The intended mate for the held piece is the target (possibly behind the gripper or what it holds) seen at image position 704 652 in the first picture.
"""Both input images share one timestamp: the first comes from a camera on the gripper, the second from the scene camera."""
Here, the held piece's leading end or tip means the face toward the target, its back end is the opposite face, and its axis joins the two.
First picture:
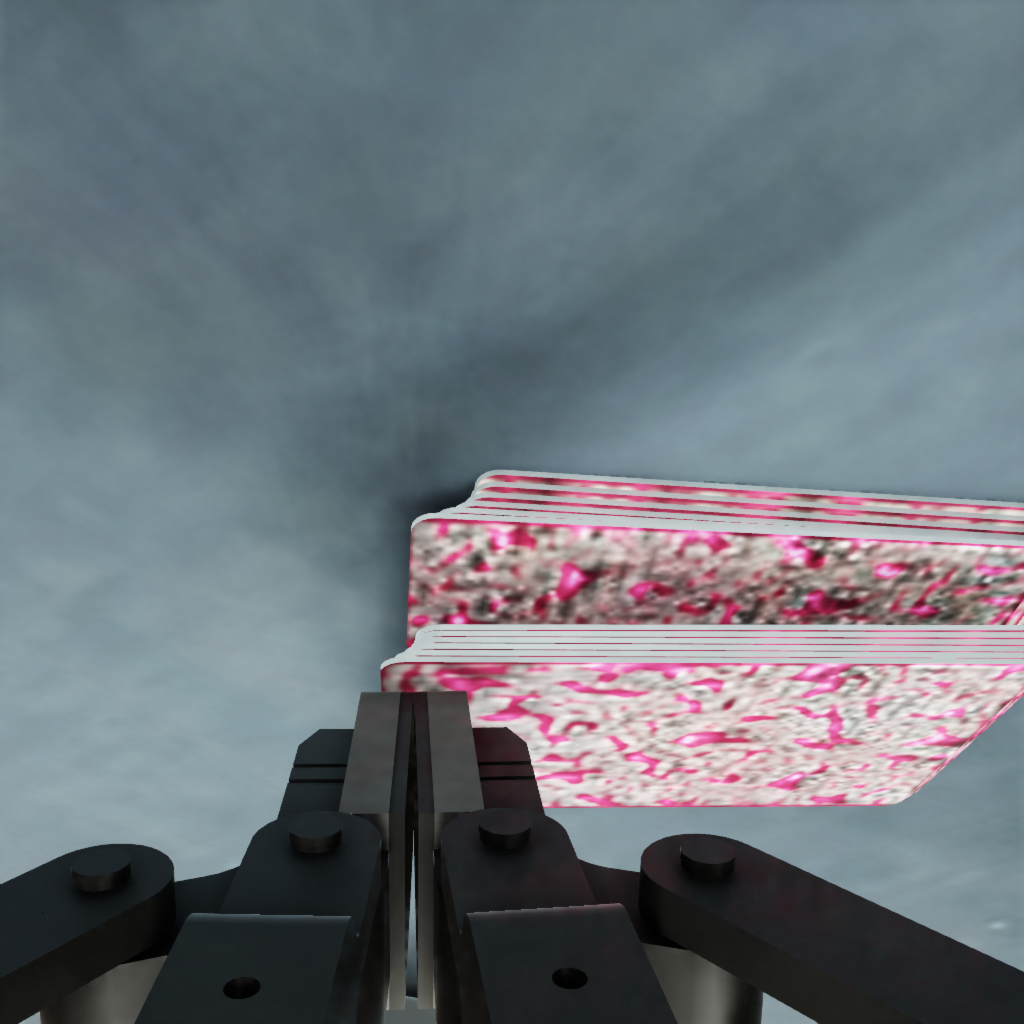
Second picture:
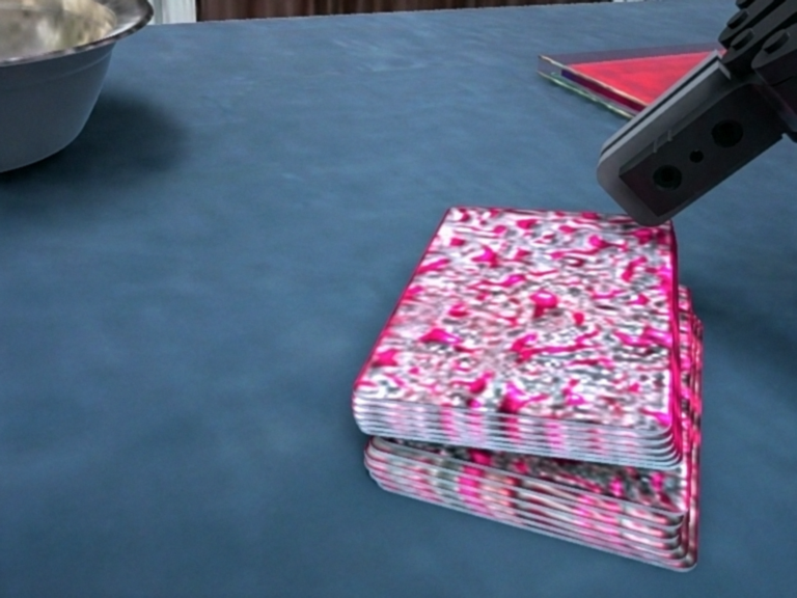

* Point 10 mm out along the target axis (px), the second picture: (562, 315)
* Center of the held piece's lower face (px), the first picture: (707, 712)
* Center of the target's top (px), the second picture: (555, 352)
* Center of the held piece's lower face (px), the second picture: (538, 321)
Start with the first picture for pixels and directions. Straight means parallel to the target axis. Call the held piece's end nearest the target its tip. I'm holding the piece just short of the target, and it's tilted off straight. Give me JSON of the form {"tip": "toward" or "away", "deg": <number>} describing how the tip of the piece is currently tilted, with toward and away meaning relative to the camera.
{"tip": "toward", "deg": 7}
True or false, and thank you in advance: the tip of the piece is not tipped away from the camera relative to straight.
True
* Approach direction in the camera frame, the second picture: [-0.06, 0.86, 0.51]
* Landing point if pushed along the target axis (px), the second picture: (533, 349)
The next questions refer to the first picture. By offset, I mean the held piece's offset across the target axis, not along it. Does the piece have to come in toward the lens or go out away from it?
in
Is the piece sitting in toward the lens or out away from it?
out
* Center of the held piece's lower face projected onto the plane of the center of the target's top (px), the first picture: (701, 669)
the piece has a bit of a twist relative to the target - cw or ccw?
ccw
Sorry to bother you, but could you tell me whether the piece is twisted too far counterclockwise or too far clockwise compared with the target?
Counterclockwise
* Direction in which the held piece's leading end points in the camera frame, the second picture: [0.07, 0.86, 0.50]
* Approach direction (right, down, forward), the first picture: [-0.01, -0.78, 0.63]
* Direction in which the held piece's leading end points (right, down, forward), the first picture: [-0.03, -0.85, 0.53]
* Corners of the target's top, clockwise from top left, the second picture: (472, 243), (694, 286), (689, 529), (363, 444)
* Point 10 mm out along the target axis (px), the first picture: (712, 710)
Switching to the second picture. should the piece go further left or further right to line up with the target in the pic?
further right
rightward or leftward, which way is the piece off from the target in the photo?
leftward
